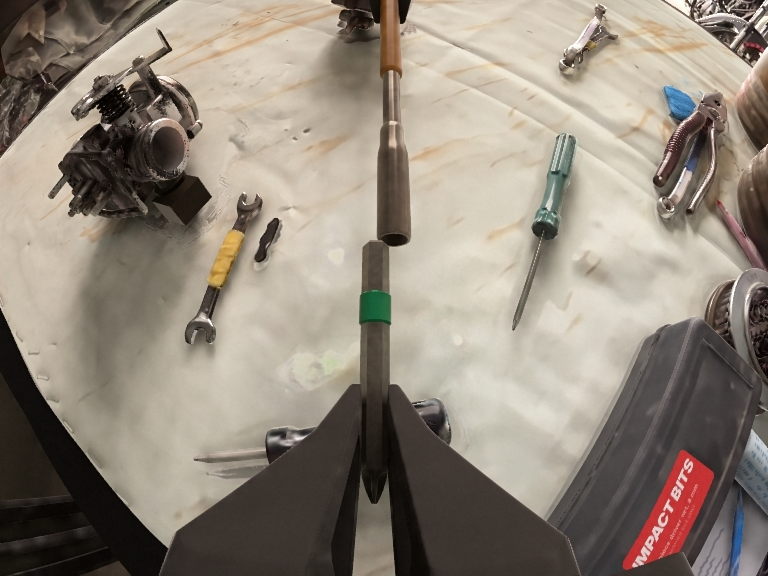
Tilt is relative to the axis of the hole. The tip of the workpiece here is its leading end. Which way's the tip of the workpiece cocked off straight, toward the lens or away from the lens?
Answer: Away
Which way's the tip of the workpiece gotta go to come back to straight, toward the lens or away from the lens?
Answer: Toward
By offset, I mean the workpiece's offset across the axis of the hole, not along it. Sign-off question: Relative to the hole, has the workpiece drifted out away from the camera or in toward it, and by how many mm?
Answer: In toward the camera, 2 mm
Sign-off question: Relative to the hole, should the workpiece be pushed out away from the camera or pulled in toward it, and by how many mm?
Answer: Out away from the camera, 2 mm
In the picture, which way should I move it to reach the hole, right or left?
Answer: right
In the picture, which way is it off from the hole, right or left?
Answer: left
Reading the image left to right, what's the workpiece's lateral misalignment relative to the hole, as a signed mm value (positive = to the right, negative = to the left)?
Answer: -6 mm
